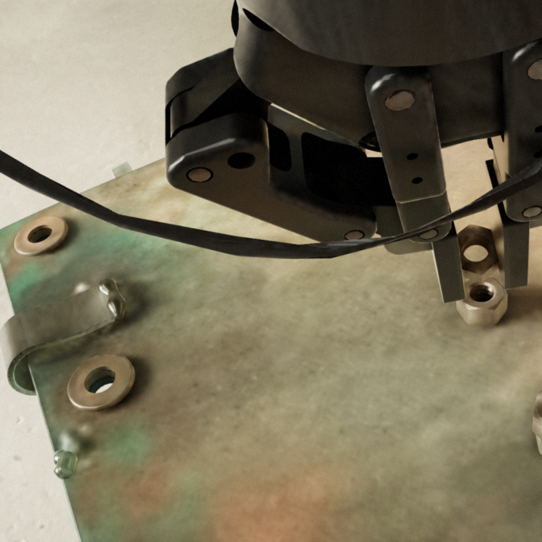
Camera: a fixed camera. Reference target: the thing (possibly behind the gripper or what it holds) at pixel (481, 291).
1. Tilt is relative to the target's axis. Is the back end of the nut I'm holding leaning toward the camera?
Yes.
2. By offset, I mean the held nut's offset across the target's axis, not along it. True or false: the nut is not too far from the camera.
True
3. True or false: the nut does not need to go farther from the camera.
False
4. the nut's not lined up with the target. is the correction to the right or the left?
to the right
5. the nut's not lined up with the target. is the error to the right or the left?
to the left
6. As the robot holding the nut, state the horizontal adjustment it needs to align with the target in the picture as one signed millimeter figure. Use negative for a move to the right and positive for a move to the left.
-2 mm
